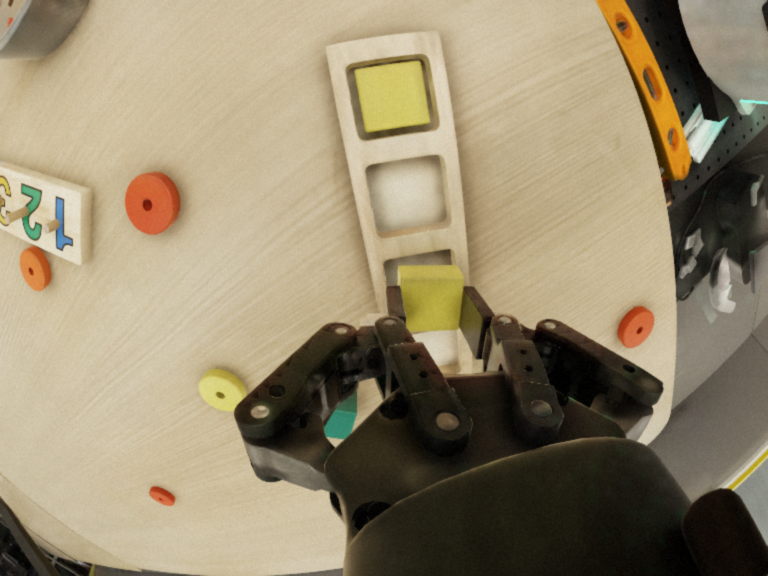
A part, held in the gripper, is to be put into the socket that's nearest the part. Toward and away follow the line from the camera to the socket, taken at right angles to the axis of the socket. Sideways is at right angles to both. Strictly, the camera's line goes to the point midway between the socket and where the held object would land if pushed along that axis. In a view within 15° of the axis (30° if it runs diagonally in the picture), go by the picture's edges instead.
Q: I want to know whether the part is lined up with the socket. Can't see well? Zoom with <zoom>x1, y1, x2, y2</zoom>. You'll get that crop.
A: <zoom>340, 220, 470, 350</zoom>
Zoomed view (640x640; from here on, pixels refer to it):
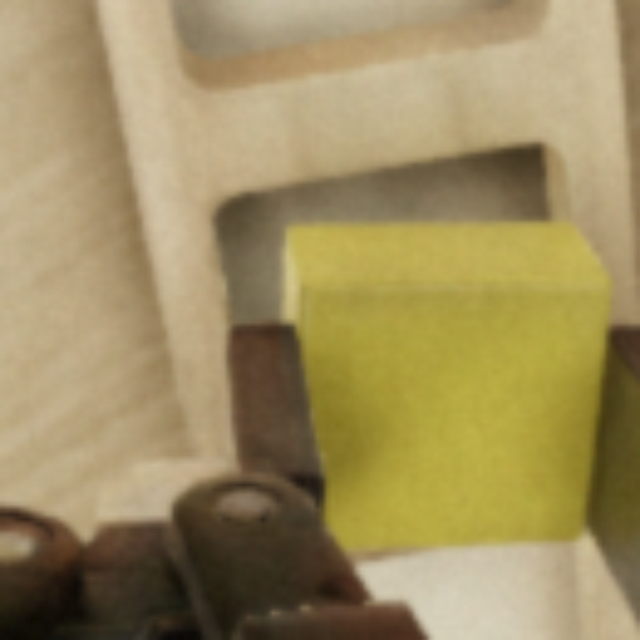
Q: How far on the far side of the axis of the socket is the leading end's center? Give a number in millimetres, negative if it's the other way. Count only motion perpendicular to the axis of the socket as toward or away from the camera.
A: 1.0
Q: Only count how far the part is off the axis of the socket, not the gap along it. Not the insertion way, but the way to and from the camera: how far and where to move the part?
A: 1.0 mm closer to the camera
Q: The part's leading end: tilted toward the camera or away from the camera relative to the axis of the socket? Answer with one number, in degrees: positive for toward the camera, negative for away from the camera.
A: -3.2
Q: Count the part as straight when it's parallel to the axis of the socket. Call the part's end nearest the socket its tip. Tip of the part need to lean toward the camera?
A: Yes
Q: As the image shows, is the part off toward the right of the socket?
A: Yes
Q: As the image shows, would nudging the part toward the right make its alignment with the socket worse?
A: Yes
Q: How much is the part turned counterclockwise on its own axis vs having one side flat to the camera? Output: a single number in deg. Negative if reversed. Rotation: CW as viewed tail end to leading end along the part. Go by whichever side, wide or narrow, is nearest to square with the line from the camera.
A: -22.7
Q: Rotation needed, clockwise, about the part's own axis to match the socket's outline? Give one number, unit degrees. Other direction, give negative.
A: -10.1
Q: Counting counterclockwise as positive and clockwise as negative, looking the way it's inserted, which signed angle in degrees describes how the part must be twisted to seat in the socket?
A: 10.1°
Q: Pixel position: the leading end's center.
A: (424, 352)
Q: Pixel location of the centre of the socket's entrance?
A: (407, 327)
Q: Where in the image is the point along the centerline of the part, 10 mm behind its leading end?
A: (439, 392)
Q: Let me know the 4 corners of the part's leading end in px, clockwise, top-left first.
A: (284, 221), (575, 219), (550, 471), (278, 478)
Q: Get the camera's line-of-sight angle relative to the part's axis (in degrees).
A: 26.6
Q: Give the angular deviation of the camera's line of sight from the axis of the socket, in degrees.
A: 28.8
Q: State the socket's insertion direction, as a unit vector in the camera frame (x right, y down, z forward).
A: [-0.06, -0.46, 0.89]
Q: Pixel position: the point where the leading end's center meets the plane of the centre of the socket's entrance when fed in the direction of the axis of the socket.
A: (417, 332)
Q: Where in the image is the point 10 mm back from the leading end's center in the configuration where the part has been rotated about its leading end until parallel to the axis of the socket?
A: (440, 396)
